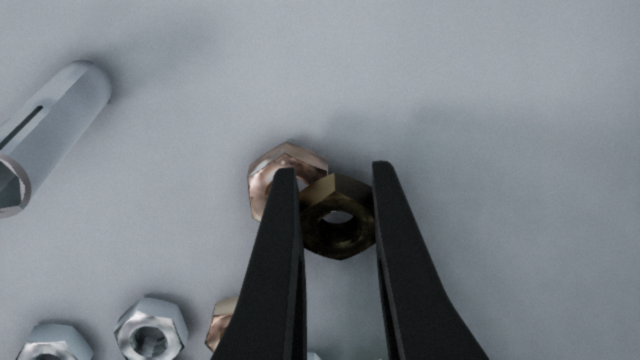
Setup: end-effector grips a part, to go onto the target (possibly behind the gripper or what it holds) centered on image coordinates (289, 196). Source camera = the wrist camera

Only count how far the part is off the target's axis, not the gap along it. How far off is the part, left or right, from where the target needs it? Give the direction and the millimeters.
9.4 mm right
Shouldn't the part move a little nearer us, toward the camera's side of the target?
Yes
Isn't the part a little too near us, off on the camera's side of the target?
No
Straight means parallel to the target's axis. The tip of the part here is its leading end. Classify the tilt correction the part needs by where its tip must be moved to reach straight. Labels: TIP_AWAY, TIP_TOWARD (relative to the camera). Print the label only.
TIP_AWAY
